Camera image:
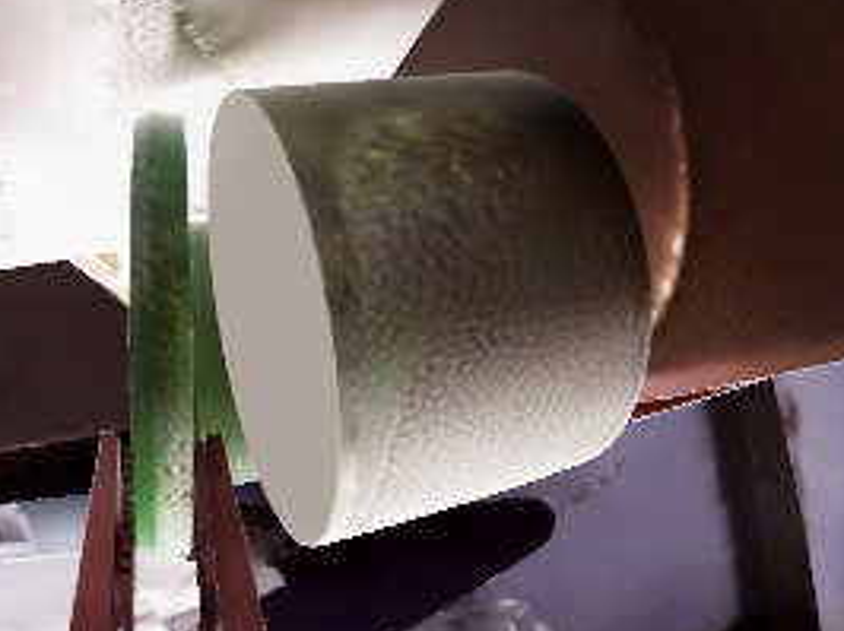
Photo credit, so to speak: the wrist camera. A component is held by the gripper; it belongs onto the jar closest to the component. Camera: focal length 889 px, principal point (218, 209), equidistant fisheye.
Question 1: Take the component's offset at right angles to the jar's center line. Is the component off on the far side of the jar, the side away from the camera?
Yes

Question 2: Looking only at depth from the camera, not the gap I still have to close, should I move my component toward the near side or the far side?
Toward the near side.

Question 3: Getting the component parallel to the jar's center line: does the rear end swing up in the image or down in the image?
Down

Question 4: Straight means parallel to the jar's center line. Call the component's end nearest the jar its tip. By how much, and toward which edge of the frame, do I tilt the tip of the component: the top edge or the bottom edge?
8.7° toward the top edge

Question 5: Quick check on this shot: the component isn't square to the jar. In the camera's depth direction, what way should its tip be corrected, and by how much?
Away from the camera, 6.6°

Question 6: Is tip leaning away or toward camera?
toward

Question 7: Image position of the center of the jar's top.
(259, 320)

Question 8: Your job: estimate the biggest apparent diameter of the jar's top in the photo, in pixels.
465

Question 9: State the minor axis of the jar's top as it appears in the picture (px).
111

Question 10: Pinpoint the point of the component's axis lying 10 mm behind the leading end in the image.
(147, 335)

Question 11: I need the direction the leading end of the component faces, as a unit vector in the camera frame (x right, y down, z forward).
[1.00, -0.01, 0.07]

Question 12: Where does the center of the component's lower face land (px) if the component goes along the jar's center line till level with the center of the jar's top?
(235, 326)

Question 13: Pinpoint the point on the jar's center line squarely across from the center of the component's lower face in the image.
(201, 330)

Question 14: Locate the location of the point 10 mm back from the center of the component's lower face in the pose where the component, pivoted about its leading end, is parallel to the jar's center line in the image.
(148, 340)
